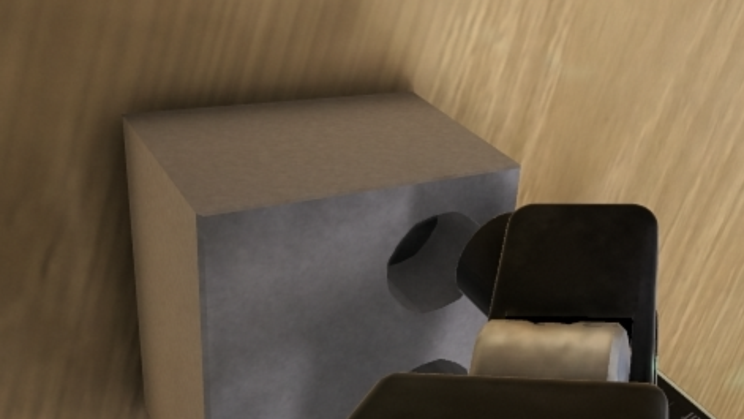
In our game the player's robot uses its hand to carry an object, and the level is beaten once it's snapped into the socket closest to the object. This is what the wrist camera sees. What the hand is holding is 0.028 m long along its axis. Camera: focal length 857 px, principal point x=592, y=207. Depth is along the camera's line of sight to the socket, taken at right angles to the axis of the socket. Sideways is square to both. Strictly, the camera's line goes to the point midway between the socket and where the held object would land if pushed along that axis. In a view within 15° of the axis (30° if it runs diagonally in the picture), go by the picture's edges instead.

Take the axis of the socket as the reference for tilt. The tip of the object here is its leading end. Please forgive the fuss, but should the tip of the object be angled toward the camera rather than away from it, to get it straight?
No
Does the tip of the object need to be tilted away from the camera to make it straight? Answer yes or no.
yes
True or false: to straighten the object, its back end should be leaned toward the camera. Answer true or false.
true
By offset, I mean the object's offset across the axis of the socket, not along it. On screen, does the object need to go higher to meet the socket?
No
